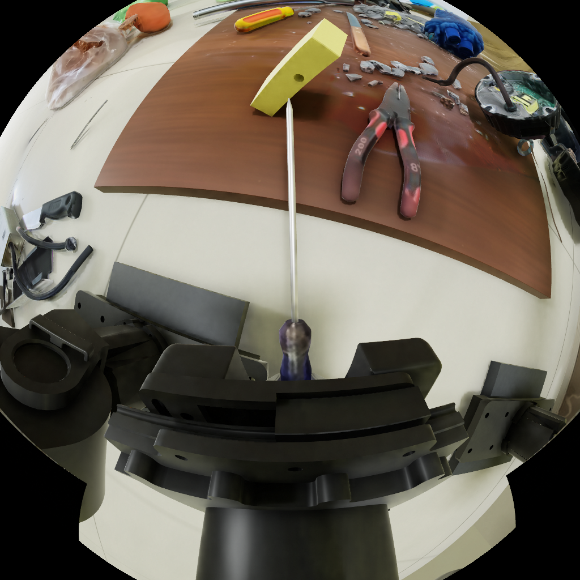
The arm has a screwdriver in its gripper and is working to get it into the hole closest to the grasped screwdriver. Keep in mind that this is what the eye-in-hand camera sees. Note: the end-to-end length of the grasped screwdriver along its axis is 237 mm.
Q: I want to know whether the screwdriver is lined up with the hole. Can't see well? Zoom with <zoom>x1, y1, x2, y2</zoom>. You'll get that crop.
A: <zoom>250, 60, 350, 160</zoom>
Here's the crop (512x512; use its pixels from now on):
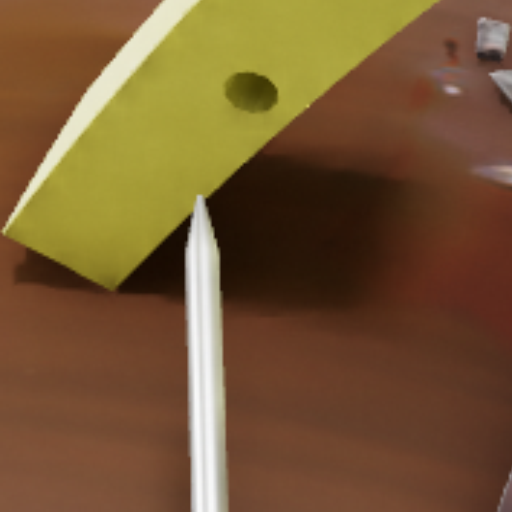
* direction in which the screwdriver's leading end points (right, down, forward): [-0.03, -0.98, -0.19]
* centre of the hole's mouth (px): (251, 92)
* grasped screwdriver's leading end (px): (200, 196)
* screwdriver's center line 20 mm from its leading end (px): (203, 310)
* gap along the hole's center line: 31.5 mm

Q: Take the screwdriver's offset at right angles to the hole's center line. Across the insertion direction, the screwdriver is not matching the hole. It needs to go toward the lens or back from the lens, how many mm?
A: Back from the lens, 1.8 mm.

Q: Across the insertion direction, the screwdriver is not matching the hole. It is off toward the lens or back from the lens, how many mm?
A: Toward the lens, 1.8 mm.
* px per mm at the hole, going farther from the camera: 4.9

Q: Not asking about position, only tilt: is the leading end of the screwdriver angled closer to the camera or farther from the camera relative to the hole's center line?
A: closer
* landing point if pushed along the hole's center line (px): (254, 84)

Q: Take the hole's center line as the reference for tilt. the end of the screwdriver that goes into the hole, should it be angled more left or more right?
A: right

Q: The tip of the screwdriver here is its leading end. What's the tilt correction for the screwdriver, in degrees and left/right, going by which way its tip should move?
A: 19° right
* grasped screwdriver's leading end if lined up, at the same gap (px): (196, 204)
